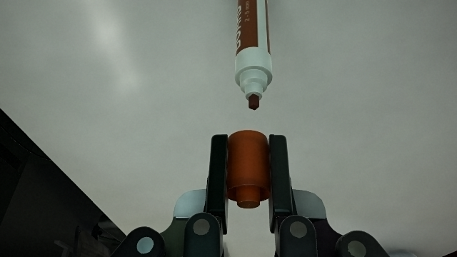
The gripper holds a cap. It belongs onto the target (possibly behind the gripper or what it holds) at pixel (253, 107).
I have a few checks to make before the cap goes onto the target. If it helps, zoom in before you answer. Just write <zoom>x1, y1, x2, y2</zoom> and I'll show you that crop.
<zoom>190, 50, 340, 200</zoom>
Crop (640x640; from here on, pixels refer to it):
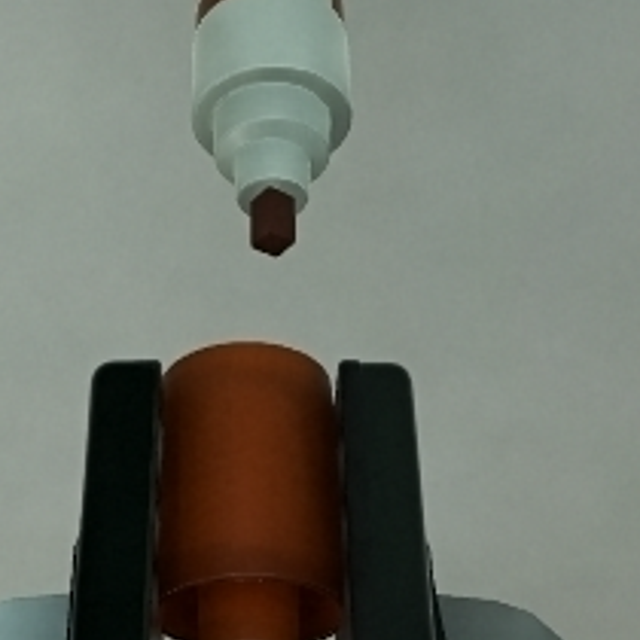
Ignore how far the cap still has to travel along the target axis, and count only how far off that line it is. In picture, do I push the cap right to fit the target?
Yes
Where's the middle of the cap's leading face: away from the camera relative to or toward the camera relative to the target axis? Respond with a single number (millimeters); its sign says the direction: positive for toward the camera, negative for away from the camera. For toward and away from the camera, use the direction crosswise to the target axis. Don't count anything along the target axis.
-9.9
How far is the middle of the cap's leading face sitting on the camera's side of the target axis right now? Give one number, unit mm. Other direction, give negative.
-9.9
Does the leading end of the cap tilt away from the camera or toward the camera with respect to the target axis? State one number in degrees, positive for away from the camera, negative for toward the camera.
0
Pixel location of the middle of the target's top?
[273, 245]
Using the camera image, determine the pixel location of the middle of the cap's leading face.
[245, 386]
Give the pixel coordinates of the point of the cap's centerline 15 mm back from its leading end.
[247, 515]
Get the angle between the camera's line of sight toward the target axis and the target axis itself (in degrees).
53°
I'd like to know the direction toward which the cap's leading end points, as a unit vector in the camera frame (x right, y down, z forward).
[0.02, -0.84, 0.55]
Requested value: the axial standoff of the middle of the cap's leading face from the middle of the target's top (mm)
11.1 mm
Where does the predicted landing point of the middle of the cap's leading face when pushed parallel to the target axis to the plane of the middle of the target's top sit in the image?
[245, 300]
